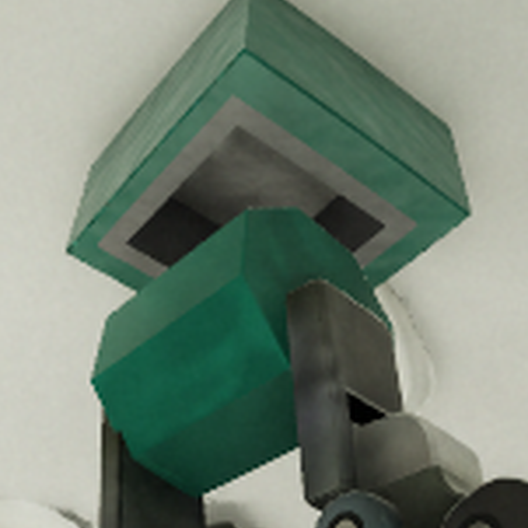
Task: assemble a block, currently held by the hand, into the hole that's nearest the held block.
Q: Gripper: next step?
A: Twist the block 6.3° counterclockwise, as seen from its back end. Then push it straight in.
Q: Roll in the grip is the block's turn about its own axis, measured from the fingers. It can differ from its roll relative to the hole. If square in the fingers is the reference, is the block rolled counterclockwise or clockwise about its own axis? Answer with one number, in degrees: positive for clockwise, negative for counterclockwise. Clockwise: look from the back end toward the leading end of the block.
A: -5.4
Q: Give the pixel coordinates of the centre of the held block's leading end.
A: (252, 281)
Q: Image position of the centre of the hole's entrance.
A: (253, 234)
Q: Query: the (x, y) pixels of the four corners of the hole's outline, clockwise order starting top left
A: (237, 124), (386, 226), (266, 323), (125, 243)
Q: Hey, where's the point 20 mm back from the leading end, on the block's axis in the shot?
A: (245, 356)
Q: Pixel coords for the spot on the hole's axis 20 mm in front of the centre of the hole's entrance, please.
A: (249, 302)
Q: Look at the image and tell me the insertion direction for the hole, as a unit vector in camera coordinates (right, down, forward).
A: [0.07, -0.71, 0.70]
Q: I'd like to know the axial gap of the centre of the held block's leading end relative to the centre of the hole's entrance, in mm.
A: 14.5 mm
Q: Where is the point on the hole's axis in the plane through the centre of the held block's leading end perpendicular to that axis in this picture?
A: (250, 282)
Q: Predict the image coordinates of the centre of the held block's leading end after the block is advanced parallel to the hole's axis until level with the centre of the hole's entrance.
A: (255, 233)
